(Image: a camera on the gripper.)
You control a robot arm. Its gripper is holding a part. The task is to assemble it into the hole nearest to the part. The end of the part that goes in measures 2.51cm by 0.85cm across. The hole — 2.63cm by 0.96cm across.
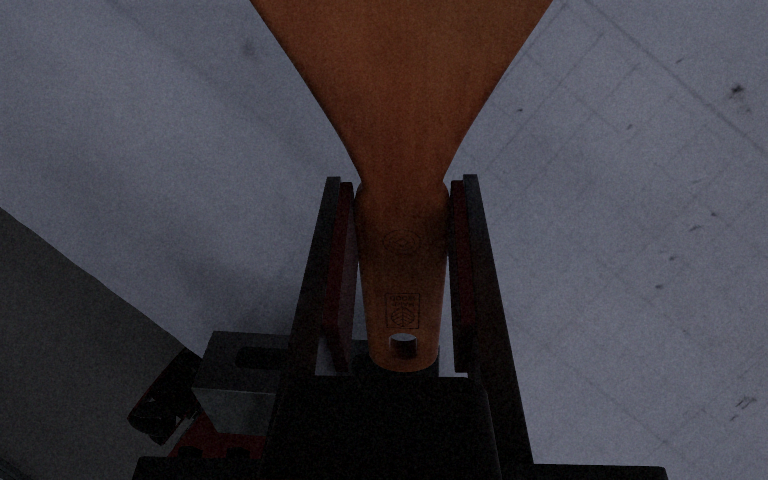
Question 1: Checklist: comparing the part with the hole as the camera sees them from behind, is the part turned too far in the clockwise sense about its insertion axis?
No
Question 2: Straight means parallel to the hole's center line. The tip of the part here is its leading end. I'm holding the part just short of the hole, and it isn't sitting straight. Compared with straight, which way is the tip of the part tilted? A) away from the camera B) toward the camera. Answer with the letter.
A
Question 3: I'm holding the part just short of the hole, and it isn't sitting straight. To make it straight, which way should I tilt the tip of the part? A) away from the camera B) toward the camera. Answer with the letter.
B
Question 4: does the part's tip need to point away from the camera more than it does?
no
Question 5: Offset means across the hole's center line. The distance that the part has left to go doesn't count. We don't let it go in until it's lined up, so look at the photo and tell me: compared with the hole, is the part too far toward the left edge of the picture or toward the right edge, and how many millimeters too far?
Toward the right edge, 6.9 mm
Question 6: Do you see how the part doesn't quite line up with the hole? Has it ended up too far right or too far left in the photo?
It's ended up too far right.
